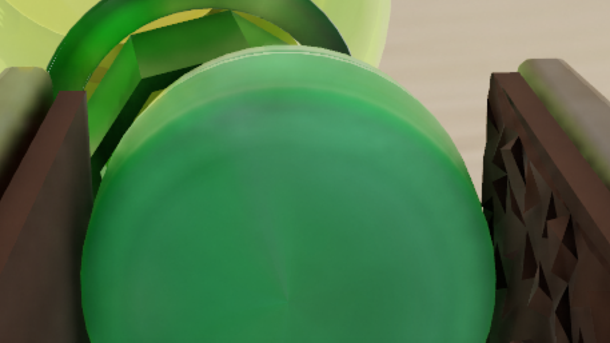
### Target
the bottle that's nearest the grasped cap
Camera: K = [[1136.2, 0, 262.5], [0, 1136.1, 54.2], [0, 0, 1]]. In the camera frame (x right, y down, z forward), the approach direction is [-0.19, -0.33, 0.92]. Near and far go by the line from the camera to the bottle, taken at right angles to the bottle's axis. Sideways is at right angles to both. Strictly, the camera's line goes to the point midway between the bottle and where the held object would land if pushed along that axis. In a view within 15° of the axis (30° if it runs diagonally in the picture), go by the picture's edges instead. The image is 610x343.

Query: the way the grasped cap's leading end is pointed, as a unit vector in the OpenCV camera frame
[0.01, -0.24, 0.97]
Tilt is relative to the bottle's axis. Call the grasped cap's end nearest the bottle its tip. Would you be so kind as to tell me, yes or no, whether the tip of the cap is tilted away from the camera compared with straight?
Yes
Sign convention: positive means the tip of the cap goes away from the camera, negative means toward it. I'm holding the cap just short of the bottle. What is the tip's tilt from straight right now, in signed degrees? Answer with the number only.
10
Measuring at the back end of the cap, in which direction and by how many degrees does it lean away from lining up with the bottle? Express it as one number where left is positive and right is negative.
+9°
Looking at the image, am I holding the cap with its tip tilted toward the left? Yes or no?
No
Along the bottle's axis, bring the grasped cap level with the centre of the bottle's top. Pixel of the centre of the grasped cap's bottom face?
(268,179)
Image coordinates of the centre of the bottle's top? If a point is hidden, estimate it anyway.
(225,184)
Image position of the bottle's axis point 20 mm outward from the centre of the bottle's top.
(272,307)
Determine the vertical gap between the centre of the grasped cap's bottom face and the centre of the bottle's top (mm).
7.1 mm
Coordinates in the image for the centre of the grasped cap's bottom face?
(285,217)
